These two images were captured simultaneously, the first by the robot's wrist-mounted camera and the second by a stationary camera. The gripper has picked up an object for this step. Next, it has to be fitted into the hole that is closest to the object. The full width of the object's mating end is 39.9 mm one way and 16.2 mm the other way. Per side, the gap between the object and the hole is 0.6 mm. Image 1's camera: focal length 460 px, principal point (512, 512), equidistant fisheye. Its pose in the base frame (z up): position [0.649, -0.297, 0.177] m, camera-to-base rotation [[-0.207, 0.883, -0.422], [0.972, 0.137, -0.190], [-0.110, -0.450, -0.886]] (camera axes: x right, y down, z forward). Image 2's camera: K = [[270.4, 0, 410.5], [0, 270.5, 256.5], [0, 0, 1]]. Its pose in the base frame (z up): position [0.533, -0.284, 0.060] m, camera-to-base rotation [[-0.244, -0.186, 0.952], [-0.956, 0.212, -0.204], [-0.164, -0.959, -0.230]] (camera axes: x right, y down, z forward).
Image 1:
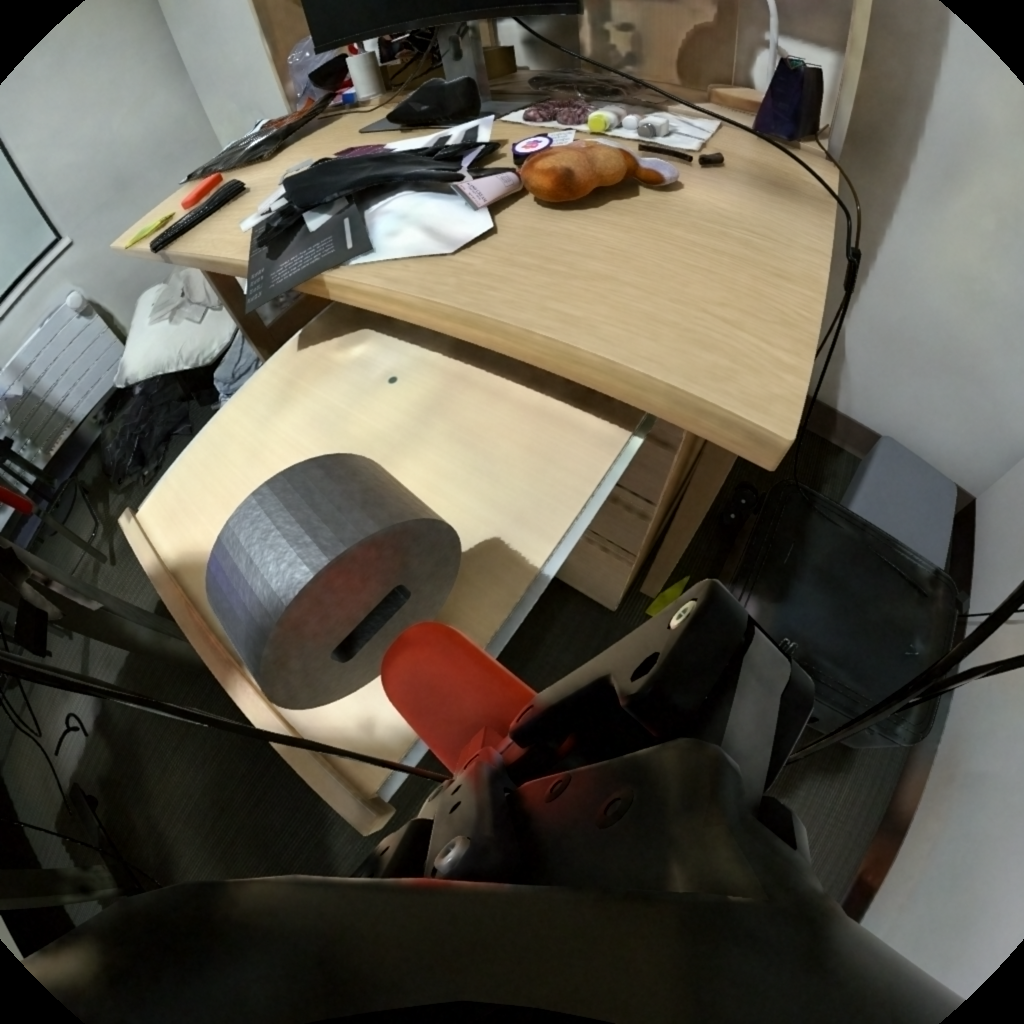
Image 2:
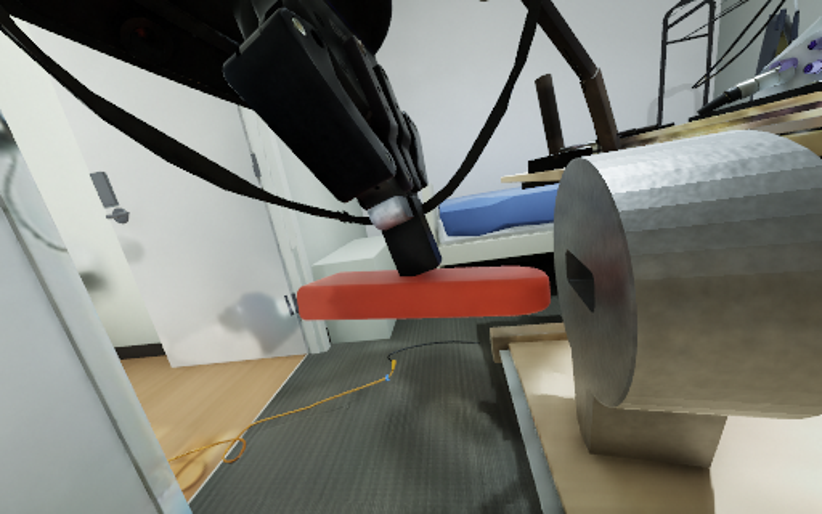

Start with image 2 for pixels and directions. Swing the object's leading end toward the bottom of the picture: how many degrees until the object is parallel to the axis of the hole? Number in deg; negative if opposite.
-1

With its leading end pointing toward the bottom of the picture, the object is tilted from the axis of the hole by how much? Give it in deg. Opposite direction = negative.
1

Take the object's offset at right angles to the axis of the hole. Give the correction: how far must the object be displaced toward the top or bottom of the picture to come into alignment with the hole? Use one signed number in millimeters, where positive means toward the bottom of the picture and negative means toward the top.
-3.6 mm

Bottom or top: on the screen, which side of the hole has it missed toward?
bottom

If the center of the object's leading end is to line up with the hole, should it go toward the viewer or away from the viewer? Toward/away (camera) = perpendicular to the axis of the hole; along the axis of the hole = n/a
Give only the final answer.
Away

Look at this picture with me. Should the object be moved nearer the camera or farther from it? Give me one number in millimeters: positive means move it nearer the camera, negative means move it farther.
-2.5 mm

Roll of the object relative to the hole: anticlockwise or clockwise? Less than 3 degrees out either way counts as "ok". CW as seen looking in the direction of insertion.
Anticlockwise

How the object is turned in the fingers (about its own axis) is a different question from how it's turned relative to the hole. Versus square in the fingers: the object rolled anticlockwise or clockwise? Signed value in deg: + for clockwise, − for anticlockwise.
-2

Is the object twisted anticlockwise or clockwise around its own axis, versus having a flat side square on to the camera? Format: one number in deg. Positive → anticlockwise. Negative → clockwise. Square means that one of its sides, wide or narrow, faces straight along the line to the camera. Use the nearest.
-14
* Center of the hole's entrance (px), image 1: (371, 625)
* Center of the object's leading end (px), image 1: (400, 641)
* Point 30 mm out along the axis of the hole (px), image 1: (422, 678)
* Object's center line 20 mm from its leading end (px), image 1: (435, 676)
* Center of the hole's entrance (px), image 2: (578, 277)
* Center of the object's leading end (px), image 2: (548, 287)
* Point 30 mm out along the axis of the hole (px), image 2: (506, 281)
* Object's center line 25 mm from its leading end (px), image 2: (490, 288)
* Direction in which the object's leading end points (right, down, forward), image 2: [0.95, -0.07, -0.30]
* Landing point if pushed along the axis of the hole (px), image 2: (580, 285)
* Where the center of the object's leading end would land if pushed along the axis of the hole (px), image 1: (380, 619)

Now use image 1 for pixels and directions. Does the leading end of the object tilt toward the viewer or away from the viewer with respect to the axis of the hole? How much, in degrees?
1 degree away
